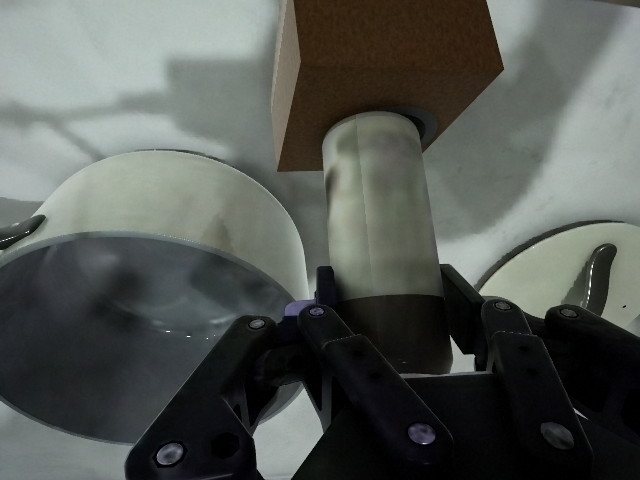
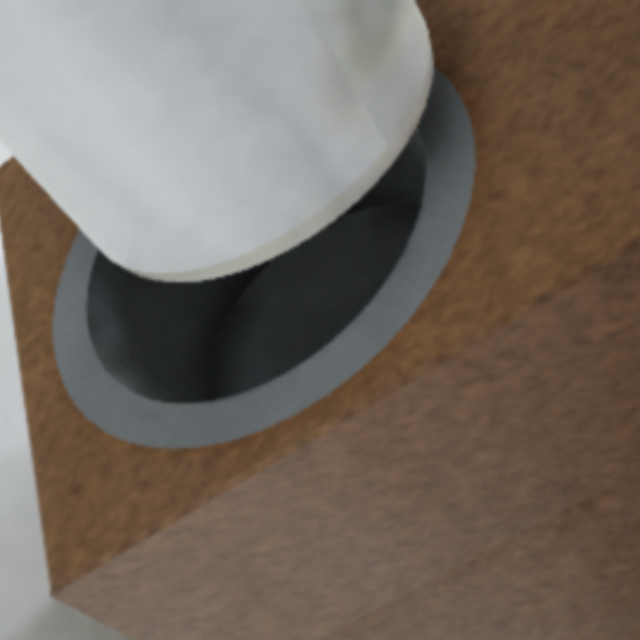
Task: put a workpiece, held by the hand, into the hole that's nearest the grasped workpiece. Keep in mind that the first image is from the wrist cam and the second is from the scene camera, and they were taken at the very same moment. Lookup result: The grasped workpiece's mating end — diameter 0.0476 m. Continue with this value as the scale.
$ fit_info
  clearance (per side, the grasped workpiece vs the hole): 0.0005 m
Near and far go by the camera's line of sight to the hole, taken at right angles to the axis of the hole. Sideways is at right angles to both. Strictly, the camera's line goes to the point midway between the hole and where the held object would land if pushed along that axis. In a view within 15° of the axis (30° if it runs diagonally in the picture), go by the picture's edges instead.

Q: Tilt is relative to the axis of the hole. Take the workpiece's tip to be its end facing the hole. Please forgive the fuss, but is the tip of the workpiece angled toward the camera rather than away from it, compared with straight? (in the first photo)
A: No
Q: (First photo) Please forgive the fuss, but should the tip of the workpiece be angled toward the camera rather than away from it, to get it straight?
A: Yes
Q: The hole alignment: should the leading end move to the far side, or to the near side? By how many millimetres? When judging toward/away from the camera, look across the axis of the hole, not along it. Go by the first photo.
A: 10 mm to the far side
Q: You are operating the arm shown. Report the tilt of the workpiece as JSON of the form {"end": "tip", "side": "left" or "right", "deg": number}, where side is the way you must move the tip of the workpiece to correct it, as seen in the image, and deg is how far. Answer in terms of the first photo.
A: {"end": "tip", "side": "left", "deg": 4}
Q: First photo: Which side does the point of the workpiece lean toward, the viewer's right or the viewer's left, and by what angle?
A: The viewer's right, 4°
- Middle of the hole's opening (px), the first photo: (377, 140)
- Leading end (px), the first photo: (369, 138)
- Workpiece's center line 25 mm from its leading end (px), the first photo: (373, 185)
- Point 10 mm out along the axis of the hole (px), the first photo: (380, 158)
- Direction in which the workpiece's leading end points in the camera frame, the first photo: [-0.03, -0.95, 0.30]
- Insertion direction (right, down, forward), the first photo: [-0.12, -0.97, 0.23]
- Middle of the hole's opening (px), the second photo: (241, 230)
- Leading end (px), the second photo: (262, 146)
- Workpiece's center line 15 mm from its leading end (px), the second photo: (199, 56)
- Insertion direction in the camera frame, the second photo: [0.57, 0.49, 0.66]
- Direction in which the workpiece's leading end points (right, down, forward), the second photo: [0.53, 0.59, 0.61]
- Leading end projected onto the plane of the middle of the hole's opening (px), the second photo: (274, 160)
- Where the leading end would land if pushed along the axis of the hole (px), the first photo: (368, 132)
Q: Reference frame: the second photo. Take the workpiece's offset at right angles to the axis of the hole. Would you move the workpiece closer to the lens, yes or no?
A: Yes
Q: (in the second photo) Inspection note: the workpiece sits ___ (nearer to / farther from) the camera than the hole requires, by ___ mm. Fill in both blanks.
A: Farther from, 6 mm
